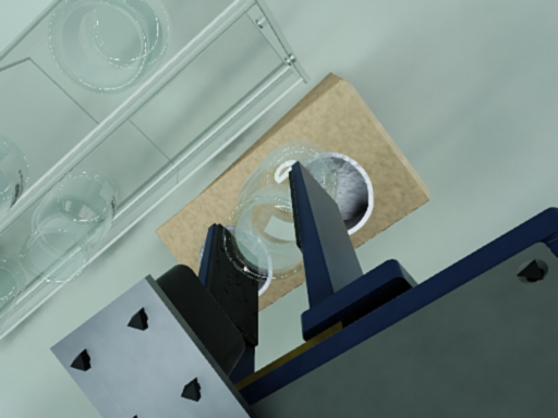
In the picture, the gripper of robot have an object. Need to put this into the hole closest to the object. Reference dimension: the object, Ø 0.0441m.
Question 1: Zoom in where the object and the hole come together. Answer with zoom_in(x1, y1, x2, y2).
zoom_in(170, 60, 400, 290)
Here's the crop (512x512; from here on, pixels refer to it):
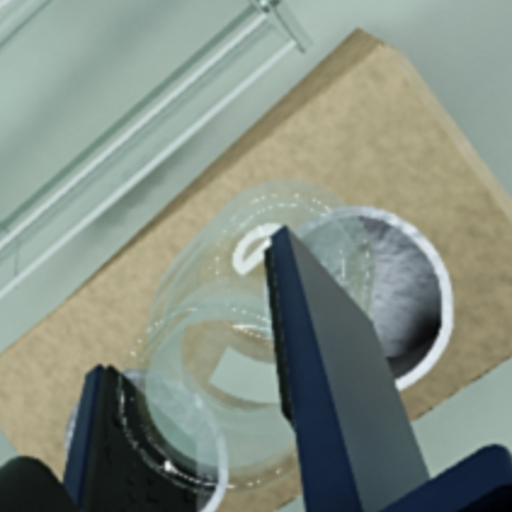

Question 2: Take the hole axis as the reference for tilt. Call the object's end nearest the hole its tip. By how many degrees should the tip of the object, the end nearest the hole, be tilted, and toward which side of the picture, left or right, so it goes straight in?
6° to the right

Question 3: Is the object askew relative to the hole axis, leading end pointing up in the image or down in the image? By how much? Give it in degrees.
up, 7 degrees

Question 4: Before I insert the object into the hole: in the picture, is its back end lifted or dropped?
Dropped

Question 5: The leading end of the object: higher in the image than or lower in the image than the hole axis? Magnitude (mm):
higher, 11.4 mm

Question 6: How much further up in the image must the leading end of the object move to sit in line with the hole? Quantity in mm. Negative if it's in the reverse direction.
-11.4

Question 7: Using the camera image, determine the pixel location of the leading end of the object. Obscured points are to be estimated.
[287, 265]

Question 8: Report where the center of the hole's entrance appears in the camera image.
[355, 303]

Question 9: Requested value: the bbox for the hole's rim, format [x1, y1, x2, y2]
[272, 216, 442, 387]

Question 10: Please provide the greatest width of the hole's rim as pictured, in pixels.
174 px

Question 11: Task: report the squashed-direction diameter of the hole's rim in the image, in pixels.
166 px

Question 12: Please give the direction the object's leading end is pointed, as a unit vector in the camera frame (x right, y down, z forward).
[0.17, -0.32, 0.93]

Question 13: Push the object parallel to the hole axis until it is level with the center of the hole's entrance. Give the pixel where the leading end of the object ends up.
[301, 257]

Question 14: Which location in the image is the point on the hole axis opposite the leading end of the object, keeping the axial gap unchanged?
[344, 314]

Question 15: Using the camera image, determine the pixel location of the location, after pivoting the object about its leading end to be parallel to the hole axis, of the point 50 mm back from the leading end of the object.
[228, 299]

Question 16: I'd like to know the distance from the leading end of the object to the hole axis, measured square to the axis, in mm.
18.5 mm
